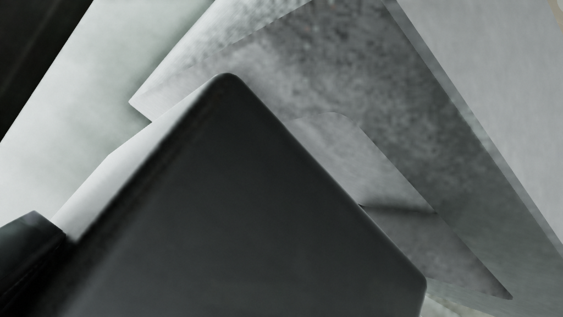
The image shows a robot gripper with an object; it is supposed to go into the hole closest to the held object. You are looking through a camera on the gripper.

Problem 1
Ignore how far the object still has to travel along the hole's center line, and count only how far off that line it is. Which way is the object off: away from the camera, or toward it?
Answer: toward
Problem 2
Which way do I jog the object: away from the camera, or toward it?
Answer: away
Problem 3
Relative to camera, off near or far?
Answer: Near
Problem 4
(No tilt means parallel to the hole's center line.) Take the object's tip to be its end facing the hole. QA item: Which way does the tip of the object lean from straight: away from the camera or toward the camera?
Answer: The tip leans 12° away from the camera.
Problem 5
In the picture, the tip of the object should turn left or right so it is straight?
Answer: right
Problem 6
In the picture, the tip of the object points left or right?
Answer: left
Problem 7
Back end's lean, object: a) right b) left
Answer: a
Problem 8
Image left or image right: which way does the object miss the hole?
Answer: Image left
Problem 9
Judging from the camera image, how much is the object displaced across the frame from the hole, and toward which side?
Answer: 20.7 mm toward the left
